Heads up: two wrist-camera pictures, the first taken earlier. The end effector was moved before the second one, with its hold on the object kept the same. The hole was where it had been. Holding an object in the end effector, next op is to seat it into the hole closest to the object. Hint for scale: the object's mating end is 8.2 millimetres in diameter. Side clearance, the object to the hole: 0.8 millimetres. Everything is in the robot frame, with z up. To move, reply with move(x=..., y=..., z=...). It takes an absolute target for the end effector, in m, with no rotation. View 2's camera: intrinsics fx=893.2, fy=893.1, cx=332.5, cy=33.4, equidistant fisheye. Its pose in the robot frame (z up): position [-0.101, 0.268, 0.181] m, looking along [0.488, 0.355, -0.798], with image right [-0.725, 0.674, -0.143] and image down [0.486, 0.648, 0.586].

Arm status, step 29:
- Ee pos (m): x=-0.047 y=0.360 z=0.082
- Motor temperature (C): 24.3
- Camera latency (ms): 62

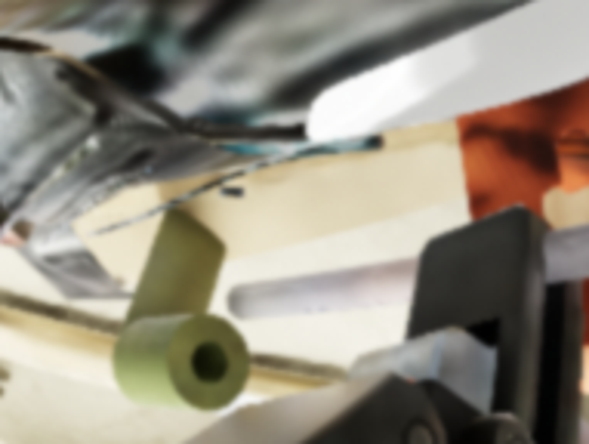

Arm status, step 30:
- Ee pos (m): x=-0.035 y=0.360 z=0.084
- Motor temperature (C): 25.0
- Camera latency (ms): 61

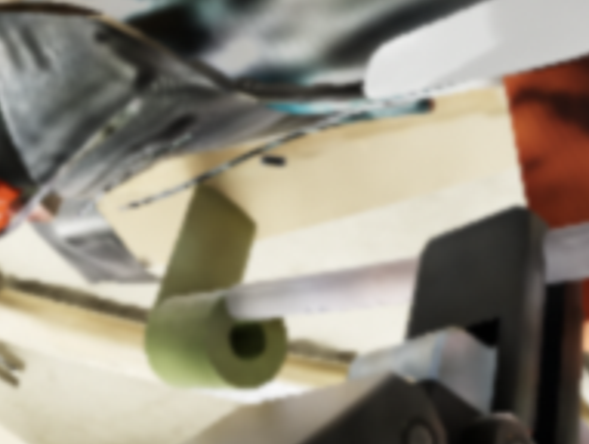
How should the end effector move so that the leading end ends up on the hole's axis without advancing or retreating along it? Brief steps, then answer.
Now at x=-0.035 y=0.360 z=0.084
Move by x=0.002 y=0.006 z=0.006
x: -0.035 + 0.002 = -0.033
y: 0.360 + 0.006 = 0.366
z: 0.084 + 0.006 = 0.090
Answer: move(x=-0.033, y=0.366, z=0.090)

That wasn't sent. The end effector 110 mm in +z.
move(x=-0.035, y=0.360, z=0.194)
